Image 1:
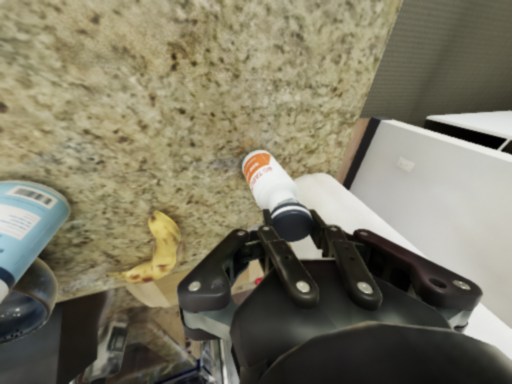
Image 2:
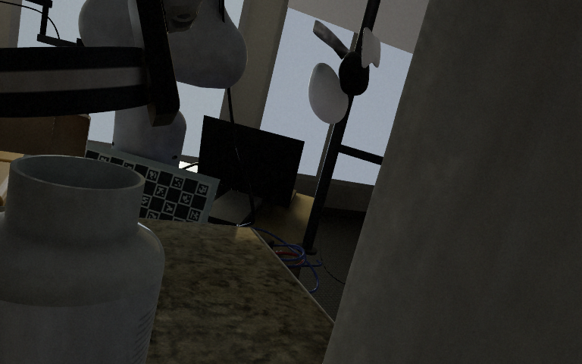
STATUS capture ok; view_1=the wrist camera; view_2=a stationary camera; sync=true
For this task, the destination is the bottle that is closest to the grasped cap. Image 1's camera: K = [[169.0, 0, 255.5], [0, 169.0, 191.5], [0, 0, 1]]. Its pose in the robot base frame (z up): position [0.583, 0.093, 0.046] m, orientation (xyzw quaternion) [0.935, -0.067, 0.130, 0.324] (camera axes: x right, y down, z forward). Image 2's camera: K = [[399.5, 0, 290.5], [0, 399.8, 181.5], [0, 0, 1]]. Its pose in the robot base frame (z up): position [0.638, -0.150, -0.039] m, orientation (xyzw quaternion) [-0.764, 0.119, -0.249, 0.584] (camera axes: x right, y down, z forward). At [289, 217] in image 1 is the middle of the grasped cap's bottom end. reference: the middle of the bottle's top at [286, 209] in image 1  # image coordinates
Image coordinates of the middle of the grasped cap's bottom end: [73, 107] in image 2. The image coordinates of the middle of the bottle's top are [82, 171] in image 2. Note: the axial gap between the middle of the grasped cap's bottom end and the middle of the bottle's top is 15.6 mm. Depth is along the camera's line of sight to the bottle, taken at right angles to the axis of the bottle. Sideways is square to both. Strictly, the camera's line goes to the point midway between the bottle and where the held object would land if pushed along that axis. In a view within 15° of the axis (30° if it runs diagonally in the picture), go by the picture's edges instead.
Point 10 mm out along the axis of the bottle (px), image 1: [290, 216]
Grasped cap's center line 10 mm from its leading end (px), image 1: [291, 225]
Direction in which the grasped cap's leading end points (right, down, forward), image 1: [0.00, -0.59, 0.81]
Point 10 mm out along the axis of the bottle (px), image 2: [88, 134]
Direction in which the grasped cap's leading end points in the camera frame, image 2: [0.03, 0.95, 0.30]
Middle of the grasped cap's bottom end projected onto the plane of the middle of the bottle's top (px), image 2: [65, 164]
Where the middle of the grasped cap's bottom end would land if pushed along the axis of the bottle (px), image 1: [282, 207]
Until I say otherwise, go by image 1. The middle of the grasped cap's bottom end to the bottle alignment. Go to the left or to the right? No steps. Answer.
Right
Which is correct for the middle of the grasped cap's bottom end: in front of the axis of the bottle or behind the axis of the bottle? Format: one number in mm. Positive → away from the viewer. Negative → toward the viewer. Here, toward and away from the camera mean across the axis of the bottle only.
-6.4
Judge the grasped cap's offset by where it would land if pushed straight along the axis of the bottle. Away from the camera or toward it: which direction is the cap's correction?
Away from the camera.
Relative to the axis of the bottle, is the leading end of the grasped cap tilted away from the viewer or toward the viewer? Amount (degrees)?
Away, 10 deg
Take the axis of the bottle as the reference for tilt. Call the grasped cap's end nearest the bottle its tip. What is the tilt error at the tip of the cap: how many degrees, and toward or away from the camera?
10° away from the camera
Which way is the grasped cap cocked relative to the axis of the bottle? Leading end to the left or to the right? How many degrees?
Right, 14 deg
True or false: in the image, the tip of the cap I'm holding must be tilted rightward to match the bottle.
False
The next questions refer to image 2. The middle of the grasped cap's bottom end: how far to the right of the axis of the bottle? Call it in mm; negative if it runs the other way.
-4.3
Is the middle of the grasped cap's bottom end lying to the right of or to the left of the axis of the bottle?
Left
